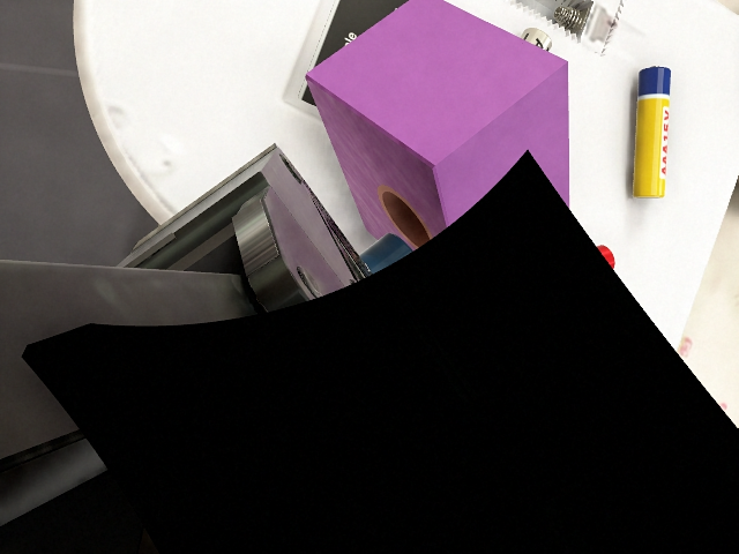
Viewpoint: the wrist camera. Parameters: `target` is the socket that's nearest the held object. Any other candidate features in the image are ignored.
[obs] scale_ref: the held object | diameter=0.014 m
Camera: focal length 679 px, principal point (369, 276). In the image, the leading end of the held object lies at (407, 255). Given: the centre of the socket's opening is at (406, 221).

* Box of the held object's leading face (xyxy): [388, 230, 428, 279]
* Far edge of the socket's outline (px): (398, 228)
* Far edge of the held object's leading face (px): (401, 259)
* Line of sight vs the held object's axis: 74.6°
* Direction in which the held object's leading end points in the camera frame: [0.77, -0.60, 0.20]
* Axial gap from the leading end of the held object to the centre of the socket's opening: 9 mm
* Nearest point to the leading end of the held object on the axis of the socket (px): (379, 242)
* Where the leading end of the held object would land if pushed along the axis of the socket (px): (436, 232)

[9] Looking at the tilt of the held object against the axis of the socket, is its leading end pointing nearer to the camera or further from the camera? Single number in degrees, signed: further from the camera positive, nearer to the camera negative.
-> 0.3

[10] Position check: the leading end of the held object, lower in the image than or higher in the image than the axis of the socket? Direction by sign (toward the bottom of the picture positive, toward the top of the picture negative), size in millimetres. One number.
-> 7

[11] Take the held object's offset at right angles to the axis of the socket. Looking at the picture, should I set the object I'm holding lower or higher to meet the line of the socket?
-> higher

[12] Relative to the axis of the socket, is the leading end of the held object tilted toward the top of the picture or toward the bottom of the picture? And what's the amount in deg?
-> 0.7° down

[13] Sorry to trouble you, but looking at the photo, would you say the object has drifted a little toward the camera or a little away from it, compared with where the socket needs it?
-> toward

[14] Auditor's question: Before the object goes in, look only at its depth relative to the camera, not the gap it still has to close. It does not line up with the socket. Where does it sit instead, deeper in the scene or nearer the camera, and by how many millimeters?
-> Nearer the camera, 13 mm
